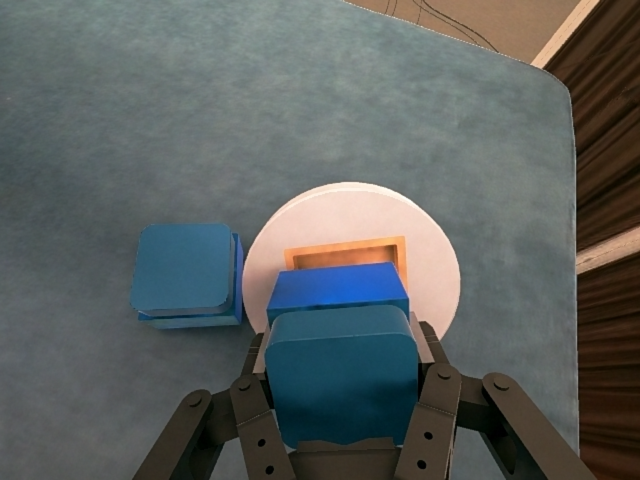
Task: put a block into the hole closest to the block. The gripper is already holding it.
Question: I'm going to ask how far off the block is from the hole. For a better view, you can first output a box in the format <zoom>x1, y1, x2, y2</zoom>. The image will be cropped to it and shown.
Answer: <zoom>200, 180, 460, 440</zoom>
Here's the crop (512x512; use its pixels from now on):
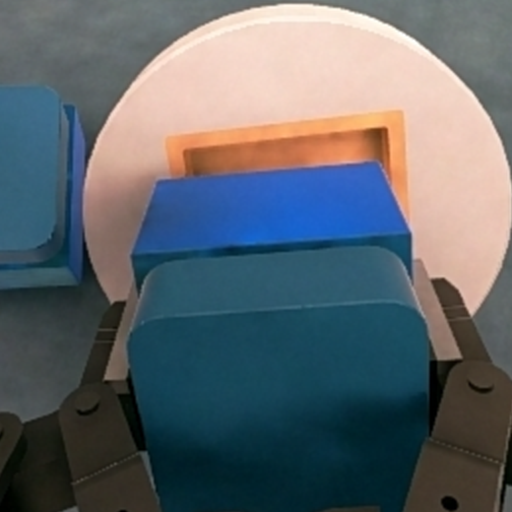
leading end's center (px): (276, 266)
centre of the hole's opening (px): (294, 229)
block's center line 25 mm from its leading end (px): (279, 323)
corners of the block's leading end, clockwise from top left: (154, 179), (380, 160), (387, 345), (185, 359)
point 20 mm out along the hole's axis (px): (297, 263)
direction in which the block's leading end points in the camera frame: [0.03, -0.35, 0.94]
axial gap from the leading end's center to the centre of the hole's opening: 20.6 mm
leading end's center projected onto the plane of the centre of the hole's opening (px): (274, 231)
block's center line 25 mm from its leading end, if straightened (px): (278, 321)
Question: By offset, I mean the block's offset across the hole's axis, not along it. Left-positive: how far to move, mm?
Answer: -6.3 mm
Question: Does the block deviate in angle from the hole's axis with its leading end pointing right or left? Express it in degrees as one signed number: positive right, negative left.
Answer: 0
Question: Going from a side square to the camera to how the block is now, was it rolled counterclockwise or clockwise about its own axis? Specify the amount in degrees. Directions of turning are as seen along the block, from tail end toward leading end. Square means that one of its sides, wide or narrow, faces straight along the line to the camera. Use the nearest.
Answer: 3° counterclockwise
